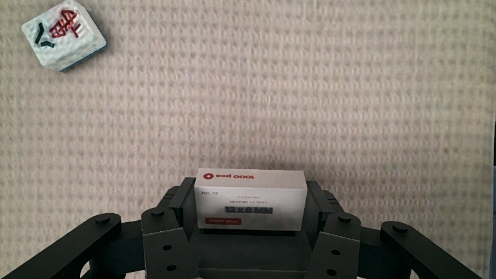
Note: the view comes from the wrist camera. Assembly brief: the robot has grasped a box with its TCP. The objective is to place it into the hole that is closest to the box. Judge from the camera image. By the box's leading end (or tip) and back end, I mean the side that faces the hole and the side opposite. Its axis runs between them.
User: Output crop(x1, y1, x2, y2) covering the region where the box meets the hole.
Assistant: crop(120, 69, 330, 279)
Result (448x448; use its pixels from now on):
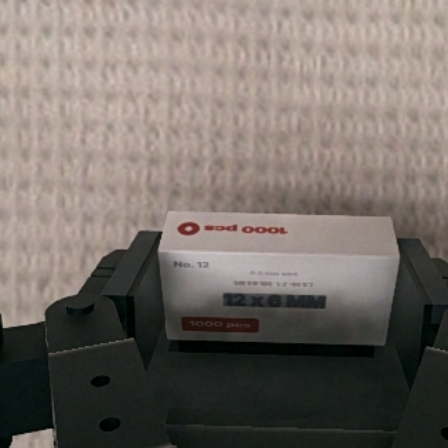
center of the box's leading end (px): [276, 320]
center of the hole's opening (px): [276, 336]
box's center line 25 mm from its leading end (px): [278, 248]
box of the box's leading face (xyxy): [166, 296, 385, 346]
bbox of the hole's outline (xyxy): [167, 317, 385, 358]
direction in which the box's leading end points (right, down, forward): [-0.02, 0.85, 0.53]
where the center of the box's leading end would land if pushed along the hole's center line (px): [275, 344]
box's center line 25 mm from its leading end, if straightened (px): [278, 233]
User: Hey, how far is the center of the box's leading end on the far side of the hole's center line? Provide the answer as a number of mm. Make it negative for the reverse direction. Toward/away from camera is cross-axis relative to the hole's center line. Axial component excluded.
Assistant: -3.5
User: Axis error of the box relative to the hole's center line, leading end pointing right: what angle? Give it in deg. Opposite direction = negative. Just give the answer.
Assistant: 0
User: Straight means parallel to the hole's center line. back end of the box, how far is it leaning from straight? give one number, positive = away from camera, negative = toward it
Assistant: -16°
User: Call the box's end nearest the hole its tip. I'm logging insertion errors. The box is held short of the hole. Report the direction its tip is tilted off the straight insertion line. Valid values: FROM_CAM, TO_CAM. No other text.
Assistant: FROM_CAM
